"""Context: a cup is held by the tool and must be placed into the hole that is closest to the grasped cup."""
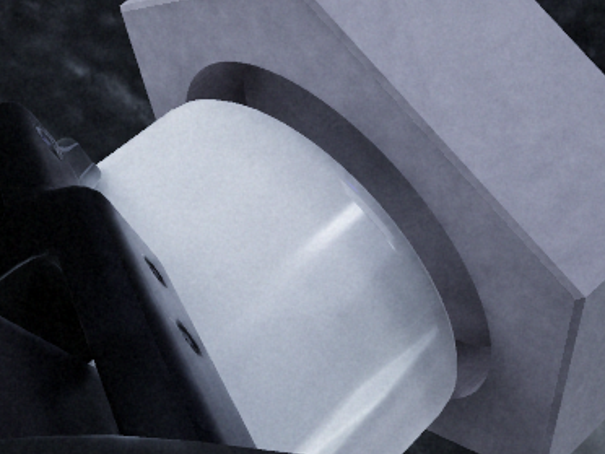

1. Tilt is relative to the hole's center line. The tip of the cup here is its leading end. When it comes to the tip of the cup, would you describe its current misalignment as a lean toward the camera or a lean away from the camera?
Away
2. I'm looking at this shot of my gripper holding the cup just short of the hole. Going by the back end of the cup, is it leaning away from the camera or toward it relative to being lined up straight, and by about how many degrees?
Toward the camera, 3.4°
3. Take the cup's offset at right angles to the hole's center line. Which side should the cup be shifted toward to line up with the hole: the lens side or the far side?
the lens side
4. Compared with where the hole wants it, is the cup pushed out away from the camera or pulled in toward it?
Pushed out
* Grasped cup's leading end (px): (303, 260)
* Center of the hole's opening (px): (323, 240)
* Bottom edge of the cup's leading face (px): (433, 407)
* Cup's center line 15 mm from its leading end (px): (240, 316)
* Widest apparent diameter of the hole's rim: 422 px
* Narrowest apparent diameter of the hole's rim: 170 px
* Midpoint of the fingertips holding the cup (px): (170, 369)
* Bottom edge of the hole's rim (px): (460, 398)
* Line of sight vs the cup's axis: 65.4 degrees
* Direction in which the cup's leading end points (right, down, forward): [0.73, -0.62, 0.28]
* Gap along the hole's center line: 4.5 mm
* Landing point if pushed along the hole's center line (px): (321, 244)
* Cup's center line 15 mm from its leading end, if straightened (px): (237, 316)
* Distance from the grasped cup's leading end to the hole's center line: 1.8 mm
